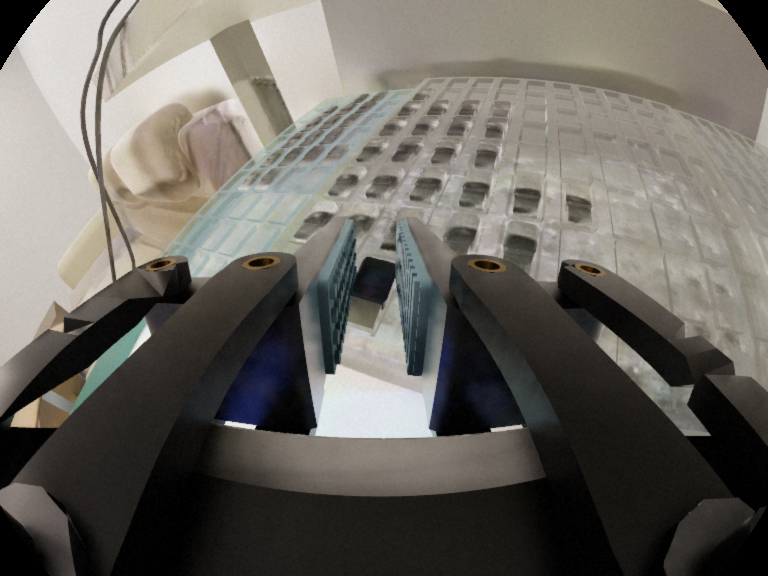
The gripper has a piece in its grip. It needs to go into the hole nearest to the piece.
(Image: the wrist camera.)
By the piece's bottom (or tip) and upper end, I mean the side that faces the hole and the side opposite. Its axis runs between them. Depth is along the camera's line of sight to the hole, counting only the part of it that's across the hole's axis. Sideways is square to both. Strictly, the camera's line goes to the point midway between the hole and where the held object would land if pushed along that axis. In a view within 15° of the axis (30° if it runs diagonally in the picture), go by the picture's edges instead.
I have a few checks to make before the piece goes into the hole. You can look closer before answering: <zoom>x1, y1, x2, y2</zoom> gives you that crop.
<zoom>280, 230, 440, 390</zoom>
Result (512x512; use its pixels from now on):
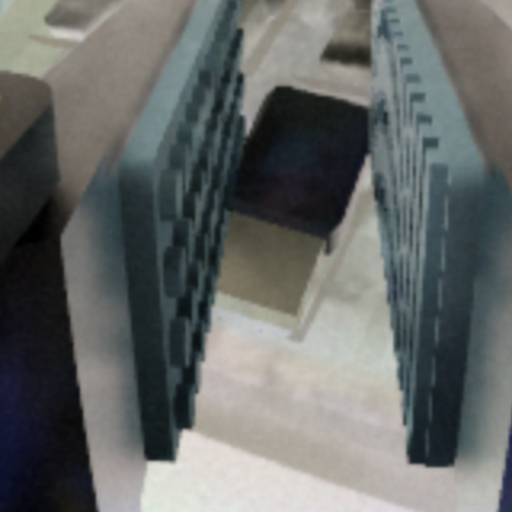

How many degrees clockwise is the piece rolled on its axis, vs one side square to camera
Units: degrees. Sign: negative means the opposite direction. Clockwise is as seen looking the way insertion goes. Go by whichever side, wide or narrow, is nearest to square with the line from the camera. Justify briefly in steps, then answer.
Across its bottom, its midline runs from (233, 200) to (346, 234)
Square to the camera, that would run from (229, 220) to (348, 214)
So it's rolled about 22° clockwise
Answer: +22

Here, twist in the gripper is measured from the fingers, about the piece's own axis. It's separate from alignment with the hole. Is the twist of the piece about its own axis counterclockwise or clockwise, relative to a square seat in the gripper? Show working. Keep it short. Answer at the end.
Across its bottom, its midline runs from (233, 200) to (346, 234)
Square in the fingers, that would run from (229, 216) to (348, 217)
So it's rolled about 18° clockwise
Answer: Clockwise

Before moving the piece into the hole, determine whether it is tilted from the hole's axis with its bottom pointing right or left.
Left

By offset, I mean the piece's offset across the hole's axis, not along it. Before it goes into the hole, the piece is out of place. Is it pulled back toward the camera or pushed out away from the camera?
Pulled back

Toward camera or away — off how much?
6.0 mm toward the camera.

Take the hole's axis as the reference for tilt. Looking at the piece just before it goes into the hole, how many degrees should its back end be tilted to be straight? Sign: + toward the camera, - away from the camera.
-11°

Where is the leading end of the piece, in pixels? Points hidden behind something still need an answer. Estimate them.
(289, 217)

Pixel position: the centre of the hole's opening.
(284, 206)

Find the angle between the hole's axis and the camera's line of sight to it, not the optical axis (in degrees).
39

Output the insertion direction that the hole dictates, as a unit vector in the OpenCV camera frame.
[0.25, 0.58, 0.77]

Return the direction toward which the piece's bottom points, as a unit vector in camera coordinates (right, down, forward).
[-0.01, 0.52, 0.85]

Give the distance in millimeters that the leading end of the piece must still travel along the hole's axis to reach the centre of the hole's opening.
4.9 mm

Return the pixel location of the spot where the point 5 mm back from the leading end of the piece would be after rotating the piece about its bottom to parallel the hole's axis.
(277, 193)

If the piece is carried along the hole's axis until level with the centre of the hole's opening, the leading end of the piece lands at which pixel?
(300, 239)

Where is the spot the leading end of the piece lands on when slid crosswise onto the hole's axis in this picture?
(272, 183)
